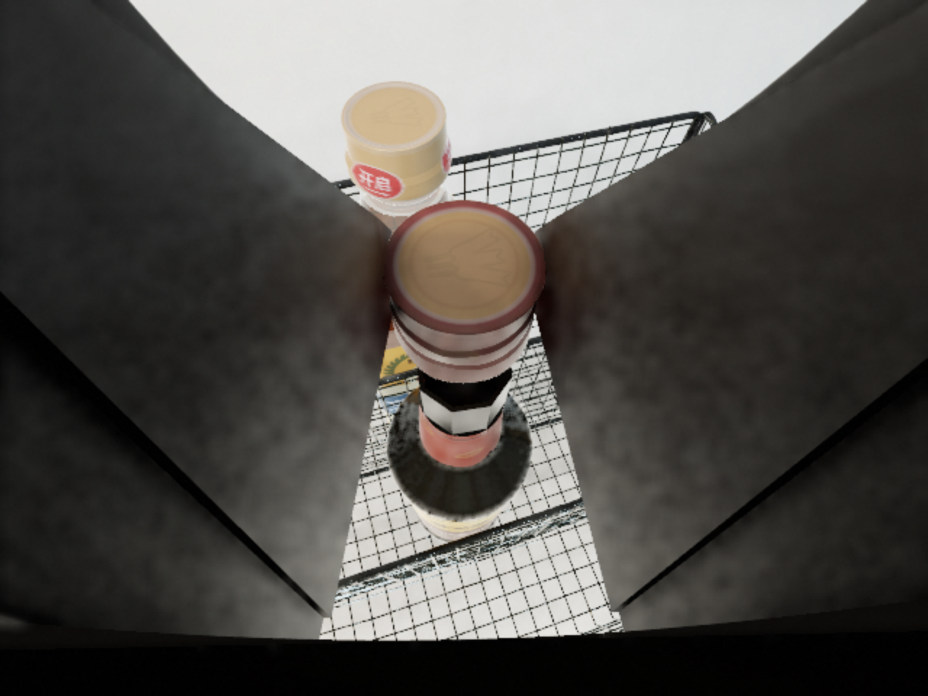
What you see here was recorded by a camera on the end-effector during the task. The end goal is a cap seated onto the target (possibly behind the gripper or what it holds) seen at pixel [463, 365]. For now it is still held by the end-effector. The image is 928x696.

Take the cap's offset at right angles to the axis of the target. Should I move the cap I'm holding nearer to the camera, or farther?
I should move it nearer.
